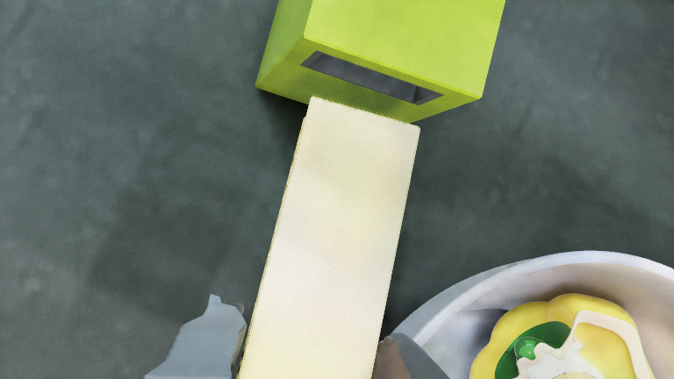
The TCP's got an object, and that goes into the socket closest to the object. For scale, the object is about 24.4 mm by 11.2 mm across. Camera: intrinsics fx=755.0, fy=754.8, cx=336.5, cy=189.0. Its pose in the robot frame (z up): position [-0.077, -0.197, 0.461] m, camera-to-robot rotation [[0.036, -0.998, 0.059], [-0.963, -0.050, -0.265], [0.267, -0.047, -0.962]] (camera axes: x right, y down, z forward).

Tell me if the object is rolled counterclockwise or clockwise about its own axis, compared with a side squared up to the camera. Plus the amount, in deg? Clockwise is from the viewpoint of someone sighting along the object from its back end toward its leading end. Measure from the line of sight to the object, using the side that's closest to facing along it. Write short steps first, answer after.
Across its leading end, its midline runs from [307, 106] to [413, 136]
Square to the camera, that would run from [307, 109] to [415, 133]
So it's rolled about 7° clockwise
=> Clockwise, 7°

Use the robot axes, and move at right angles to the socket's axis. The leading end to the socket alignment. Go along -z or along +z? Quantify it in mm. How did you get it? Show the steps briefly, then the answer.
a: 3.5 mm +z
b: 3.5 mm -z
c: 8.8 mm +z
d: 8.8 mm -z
Move right ≈ -0.3 mm, along [-0.22, -0.94, 0.25]
Move to the far side ≈ 3.5 mm, along [-0.06, -0.25, -0.97]
z: -0.3 × 0.25 + 3.5 × -0.97 = -3.5 mm
=> b

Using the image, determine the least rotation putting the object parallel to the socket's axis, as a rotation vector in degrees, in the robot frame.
[-3, -13, 2]

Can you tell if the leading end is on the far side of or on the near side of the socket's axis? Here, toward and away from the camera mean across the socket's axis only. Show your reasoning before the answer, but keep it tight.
Leading end at [361, 121], socket at [370, 79]
Gap along the axis ≈ 10.6 mm
Pushed straight in, it lands at [373, 76]
Its miss has a component of 4.3 px to the near side
Scale that way ≈ 1.22 px/mm
Offset = 4.3 / 1.22 = 3.5 mm
=> Near side

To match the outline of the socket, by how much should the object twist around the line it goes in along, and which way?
Clockwise, 9°.

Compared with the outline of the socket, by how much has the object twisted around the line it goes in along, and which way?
Anticlockwise, 9°.

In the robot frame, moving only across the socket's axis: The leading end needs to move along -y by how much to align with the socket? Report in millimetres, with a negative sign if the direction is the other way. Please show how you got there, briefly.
Move right ≈ -0.3 mm, along [-0.22, -0.94, 0.25]
Move to the far side ≈ 3.5 mm, along [-0.06, -0.25, -0.97]
y: -0.3 × -0.94 + 3.5 × -0.25 = -0.6 mm
=> 0.6

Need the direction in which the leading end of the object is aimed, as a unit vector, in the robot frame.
[0.94, -0.25, -0.23]

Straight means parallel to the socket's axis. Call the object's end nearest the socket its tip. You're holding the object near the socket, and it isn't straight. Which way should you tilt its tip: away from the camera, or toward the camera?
toward

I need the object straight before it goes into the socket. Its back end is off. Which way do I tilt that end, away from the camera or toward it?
Away from the camera.

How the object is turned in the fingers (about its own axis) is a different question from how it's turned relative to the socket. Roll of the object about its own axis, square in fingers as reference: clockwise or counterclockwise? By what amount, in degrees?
Counterclockwise, 7°

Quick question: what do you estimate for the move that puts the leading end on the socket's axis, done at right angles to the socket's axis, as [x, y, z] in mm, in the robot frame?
[-0.1, -0.6, -3.5]

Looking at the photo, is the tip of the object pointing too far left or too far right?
It's pointing too far left.

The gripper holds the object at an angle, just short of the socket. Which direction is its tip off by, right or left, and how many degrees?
Left, 2 degrees
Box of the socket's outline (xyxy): [307, 53, 436, 102]
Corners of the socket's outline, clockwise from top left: [307, 66], [322, 53], [436, 93], [413, 102]
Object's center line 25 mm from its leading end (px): [336, 227]
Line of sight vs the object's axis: 64°
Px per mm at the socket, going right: 4.4
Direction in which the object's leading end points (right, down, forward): [0.21, -0.91, 0.35]
